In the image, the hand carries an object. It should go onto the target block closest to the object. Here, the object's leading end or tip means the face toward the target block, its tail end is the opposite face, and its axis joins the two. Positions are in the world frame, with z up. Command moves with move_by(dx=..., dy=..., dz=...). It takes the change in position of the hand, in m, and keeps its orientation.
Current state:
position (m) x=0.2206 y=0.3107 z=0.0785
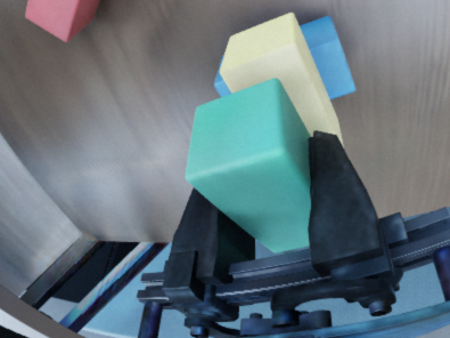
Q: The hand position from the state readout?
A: x=0.2206 y=0.3107 z=0.0785
